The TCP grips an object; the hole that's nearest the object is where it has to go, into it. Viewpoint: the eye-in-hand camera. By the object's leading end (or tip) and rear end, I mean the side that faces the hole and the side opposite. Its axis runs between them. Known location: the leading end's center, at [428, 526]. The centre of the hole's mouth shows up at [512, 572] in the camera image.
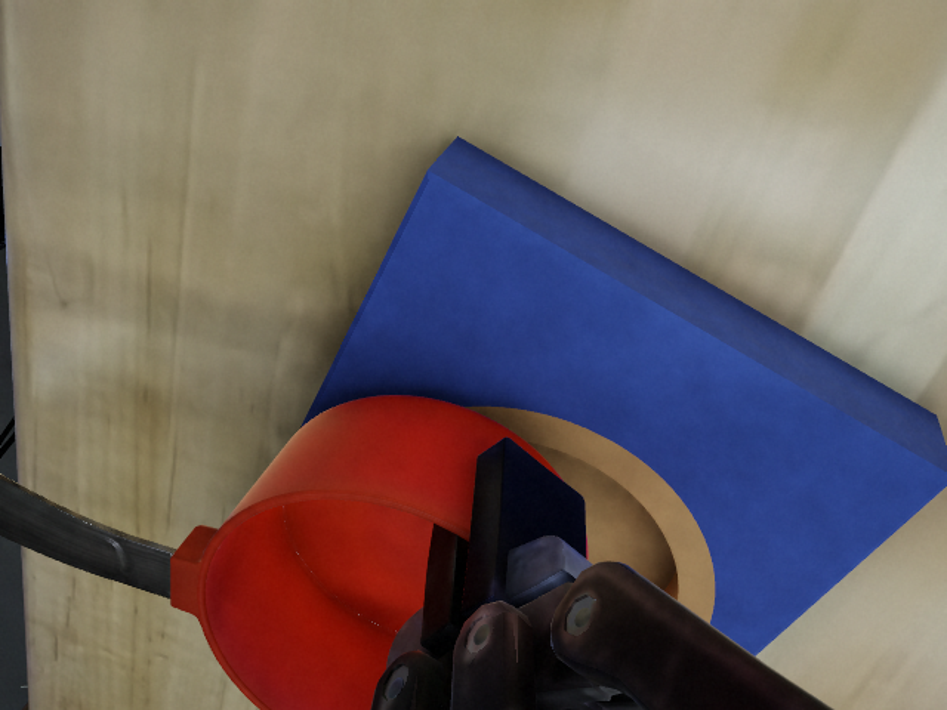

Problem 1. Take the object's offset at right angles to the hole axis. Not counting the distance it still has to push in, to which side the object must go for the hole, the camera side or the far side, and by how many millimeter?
To the far side, 7 mm.
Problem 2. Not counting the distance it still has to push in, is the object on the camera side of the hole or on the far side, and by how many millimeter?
On the camera side, 7 mm.
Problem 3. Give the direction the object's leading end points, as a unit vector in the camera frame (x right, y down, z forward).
[0.24, -0.49, 0.84]
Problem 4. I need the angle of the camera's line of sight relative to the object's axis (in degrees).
44 degrees
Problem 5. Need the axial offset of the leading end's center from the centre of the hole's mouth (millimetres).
3 mm
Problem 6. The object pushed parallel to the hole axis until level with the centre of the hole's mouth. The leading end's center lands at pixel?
[432, 516]
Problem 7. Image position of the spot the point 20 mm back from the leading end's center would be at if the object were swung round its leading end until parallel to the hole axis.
[398, 591]
